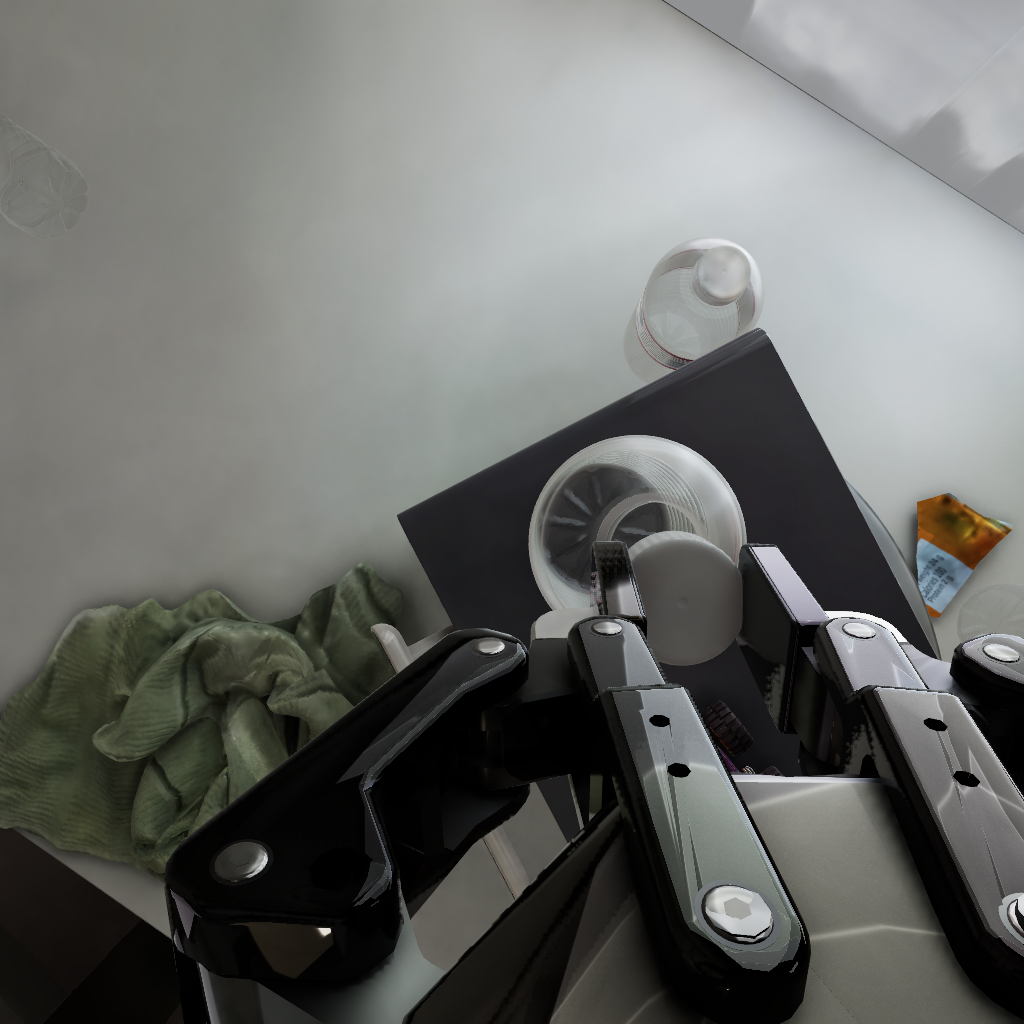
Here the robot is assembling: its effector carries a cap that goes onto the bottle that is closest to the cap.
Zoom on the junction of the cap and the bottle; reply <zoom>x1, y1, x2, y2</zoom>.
<zoom>480, 400, 800, 720</zoom>
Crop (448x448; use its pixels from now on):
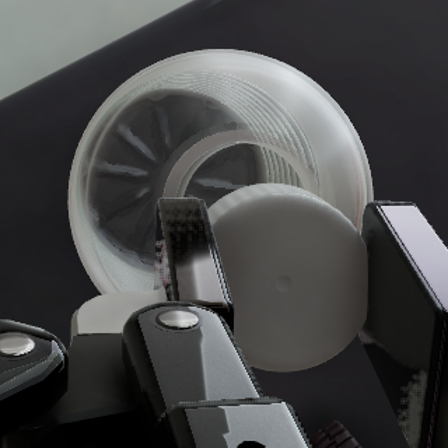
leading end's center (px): x=270, y=269
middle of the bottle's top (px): x=241, y=208
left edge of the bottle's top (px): x=161, y=208
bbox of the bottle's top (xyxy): [162, 129, 321, 286]
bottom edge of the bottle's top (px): x=241, y=287
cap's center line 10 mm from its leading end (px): x=280, y=280
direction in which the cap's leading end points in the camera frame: [0.05, -0.06, 1.00]
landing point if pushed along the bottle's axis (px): x=246, y=252
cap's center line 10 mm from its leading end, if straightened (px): x=281, y=277
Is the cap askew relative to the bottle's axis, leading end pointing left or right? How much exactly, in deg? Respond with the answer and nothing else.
0°
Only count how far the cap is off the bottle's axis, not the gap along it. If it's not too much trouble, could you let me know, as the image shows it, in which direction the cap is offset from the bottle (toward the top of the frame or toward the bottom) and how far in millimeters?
Toward the bottom of the frame, 8 mm
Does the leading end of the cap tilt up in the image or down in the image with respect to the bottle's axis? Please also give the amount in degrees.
2° up
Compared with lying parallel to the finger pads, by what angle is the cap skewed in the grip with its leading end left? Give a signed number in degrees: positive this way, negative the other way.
0
